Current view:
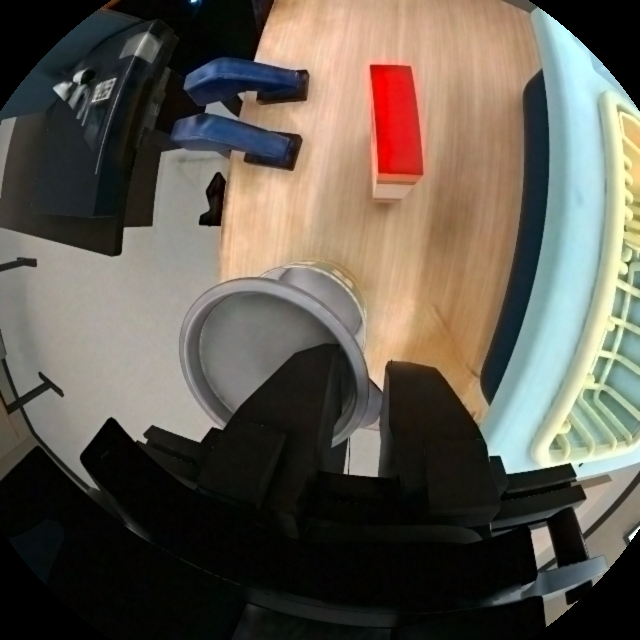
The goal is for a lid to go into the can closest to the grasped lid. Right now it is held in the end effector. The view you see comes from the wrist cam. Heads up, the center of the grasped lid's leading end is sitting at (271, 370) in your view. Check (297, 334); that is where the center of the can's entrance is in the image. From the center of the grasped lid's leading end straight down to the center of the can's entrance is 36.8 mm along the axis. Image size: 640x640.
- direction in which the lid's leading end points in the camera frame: [0.21, -0.35, 0.91]
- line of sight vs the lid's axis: 39 degrees
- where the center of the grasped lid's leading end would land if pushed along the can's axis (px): (297, 333)
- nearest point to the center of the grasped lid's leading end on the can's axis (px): (270, 370)

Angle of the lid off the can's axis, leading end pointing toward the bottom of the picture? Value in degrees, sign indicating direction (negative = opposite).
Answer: -3

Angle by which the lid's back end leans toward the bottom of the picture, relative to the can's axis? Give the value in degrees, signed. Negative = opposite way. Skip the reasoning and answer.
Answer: 3

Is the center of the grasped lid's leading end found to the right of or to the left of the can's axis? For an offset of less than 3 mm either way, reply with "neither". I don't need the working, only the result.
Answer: neither

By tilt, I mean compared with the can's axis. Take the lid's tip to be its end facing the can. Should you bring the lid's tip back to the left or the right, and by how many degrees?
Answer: The left, 2°

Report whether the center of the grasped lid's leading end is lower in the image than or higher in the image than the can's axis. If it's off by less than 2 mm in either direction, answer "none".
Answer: none
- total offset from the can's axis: 0 mm
